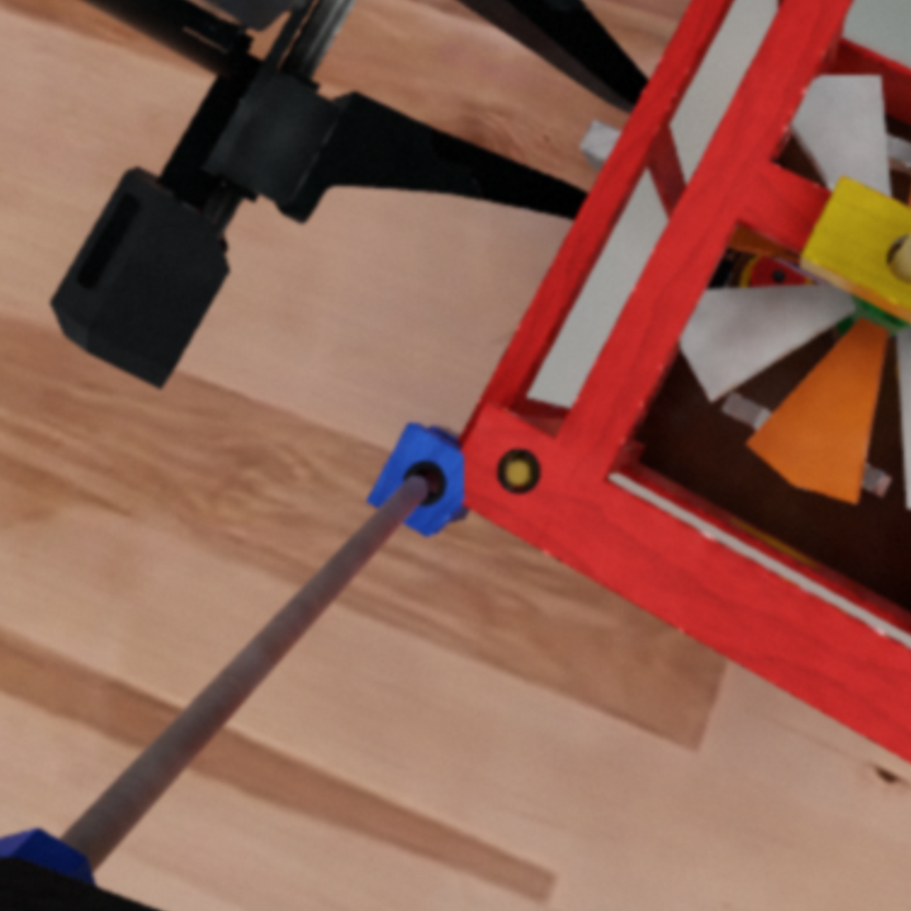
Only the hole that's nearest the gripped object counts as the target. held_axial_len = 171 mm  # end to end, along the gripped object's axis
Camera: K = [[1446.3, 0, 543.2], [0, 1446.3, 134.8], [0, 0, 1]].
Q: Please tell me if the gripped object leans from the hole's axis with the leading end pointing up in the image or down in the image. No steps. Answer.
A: up
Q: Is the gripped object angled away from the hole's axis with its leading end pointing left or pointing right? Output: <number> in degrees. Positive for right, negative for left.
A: 1
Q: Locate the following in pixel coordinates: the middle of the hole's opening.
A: (424, 483)
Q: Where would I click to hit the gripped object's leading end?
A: (420, 483)
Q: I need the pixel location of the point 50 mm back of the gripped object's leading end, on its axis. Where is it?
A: (333, 578)
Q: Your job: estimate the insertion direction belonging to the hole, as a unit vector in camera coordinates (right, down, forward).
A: [0.15, 0.20, 0.97]
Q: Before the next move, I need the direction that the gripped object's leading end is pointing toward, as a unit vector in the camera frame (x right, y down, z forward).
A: [0.17, -0.03, 0.99]
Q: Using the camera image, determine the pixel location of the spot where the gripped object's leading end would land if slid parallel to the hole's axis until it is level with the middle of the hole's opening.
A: (425, 482)
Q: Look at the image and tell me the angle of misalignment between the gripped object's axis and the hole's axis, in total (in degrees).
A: 14 deg
